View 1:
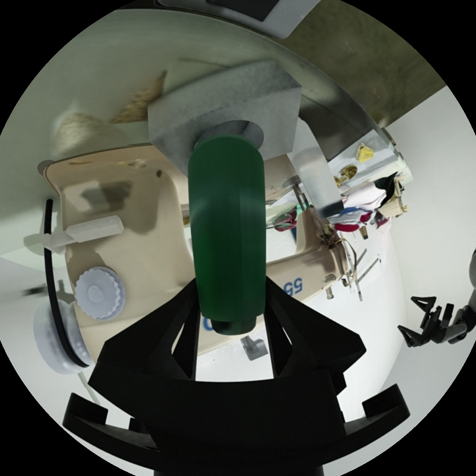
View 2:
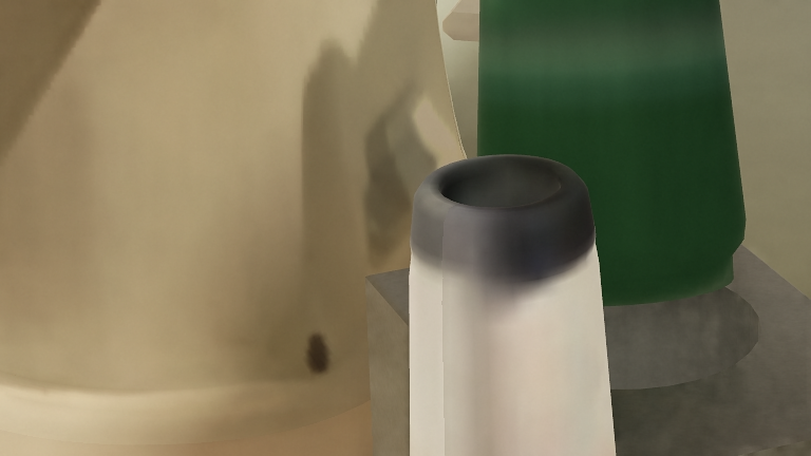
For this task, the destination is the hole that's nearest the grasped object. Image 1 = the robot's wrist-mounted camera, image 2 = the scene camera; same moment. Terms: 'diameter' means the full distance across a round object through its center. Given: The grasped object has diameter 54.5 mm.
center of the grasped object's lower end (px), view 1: [225, 155]
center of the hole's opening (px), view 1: [229, 147]
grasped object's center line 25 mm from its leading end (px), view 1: [226, 184]
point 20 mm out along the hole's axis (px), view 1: [237, 167]
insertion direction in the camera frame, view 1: [-0.31, -0.94, 0.16]
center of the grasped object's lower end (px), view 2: [612, 282]
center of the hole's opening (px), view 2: [620, 324]
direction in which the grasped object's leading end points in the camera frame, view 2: [0.06, 0.99, 0.16]
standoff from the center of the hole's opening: 7 mm
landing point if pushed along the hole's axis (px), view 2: [612, 313]
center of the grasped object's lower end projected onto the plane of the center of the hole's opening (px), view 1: [222, 148]
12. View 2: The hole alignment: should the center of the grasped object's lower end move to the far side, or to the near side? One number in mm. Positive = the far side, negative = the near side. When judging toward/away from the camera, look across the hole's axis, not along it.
-5
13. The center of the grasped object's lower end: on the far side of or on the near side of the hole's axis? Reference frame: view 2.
far side
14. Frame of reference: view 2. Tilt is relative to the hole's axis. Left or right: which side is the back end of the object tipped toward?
Left
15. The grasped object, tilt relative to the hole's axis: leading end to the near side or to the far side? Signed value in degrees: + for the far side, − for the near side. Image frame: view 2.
-14.6
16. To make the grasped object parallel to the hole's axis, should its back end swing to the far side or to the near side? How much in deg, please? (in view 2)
near side, 14.6°
